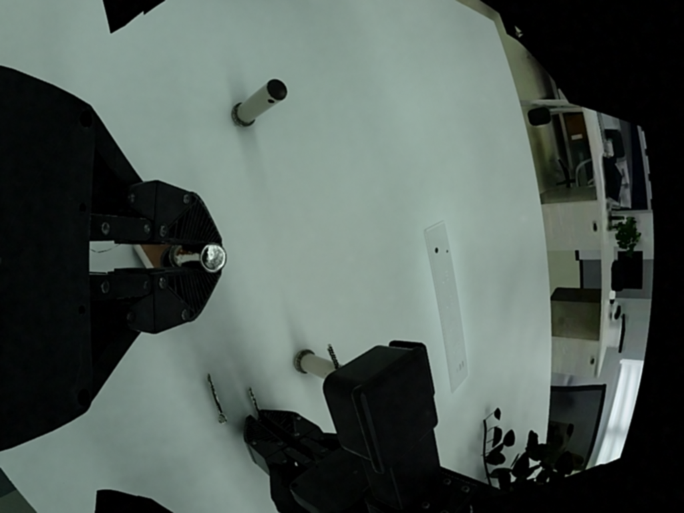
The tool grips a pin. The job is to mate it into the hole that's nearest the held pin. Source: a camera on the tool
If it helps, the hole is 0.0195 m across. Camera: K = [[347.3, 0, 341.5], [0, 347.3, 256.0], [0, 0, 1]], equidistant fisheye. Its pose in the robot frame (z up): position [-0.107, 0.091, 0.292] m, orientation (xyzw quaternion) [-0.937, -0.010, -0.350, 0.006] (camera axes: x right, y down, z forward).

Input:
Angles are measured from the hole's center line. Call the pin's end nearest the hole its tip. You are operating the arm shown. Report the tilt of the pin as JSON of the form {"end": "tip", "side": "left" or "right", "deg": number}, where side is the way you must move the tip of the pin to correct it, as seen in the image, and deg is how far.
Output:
{"end": "tip", "side": "left", "deg": 2}
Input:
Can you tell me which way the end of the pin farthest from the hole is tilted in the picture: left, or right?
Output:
Left
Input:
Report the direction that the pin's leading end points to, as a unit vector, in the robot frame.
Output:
[0.03, 0.02, -1.00]
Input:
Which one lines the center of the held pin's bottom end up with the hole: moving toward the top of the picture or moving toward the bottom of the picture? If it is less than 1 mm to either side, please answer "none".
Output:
down
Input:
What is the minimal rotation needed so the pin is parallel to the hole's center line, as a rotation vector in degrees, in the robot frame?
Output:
[-1, 2, 0]
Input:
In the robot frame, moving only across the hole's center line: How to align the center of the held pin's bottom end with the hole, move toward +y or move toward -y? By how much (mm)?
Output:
3.9 mm -y
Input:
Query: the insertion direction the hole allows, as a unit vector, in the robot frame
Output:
[0.00, 0.00, -1.00]
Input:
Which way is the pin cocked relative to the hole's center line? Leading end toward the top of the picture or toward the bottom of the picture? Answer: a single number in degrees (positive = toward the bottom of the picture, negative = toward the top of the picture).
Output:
-1
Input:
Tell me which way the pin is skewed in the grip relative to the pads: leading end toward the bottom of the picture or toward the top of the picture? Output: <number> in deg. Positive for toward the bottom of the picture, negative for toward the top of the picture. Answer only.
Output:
0
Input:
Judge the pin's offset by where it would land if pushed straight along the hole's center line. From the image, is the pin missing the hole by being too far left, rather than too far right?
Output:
Yes
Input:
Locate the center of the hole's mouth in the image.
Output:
x=176, y=261
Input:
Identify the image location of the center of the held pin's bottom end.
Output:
x=182, y=255
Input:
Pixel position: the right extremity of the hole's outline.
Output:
x=188, y=261
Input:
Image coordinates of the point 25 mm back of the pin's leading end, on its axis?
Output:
x=192, y=256
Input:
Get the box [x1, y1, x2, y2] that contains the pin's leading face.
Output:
[168, 241, 196, 270]
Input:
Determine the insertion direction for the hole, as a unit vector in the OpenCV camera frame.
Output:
[-0.66, 0.00, 0.75]
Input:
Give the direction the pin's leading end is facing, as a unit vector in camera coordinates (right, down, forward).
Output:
[-0.63, -0.01, 0.78]
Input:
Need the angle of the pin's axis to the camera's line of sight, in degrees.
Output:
13
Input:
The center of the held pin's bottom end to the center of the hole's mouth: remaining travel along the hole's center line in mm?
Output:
Unclear from nearly end-on: probably 29 to 56 mm. A side view would help.
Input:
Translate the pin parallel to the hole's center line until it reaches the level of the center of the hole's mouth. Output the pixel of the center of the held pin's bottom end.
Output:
x=170, y=256
